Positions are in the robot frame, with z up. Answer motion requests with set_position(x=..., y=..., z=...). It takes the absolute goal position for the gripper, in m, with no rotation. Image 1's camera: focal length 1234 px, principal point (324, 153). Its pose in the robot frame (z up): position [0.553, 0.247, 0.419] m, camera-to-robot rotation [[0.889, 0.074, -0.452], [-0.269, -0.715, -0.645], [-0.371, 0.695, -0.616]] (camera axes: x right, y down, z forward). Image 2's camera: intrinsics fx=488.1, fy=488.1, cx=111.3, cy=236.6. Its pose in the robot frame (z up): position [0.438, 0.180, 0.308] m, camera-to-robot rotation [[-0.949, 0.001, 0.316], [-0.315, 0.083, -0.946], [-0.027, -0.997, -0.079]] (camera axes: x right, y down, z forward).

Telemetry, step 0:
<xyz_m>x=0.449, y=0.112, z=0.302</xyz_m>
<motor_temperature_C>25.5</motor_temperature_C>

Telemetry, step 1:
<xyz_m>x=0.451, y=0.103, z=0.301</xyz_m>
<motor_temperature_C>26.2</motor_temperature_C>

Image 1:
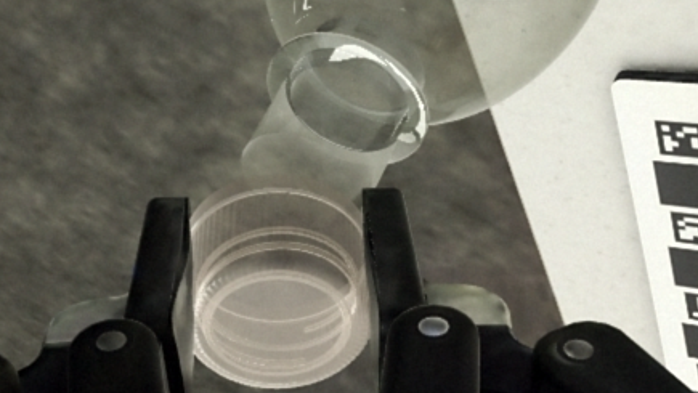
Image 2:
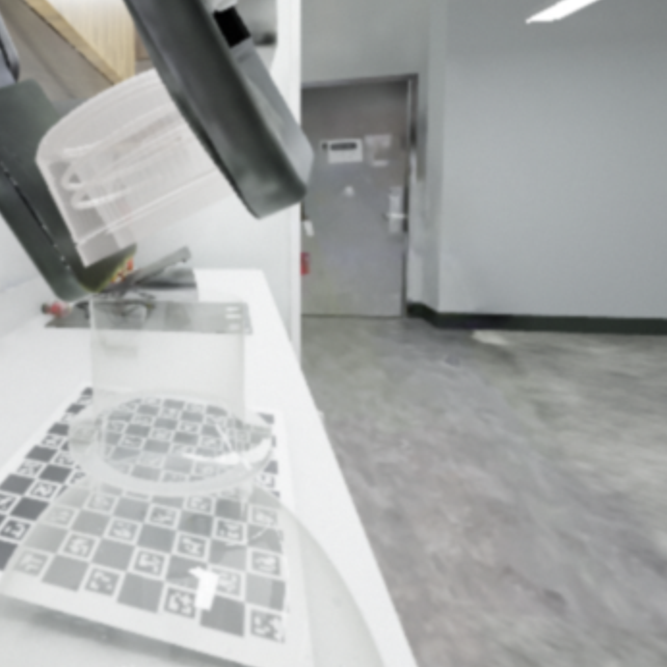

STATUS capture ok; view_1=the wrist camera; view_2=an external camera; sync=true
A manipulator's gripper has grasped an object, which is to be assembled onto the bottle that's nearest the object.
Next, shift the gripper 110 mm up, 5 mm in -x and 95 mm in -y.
set_position(x=0.446, y=0.008, z=0.411)
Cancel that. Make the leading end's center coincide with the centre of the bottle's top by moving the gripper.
set_position(x=0.452, y=0.106, z=0.271)
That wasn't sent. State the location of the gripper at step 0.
x=0.449, y=0.112, z=0.302
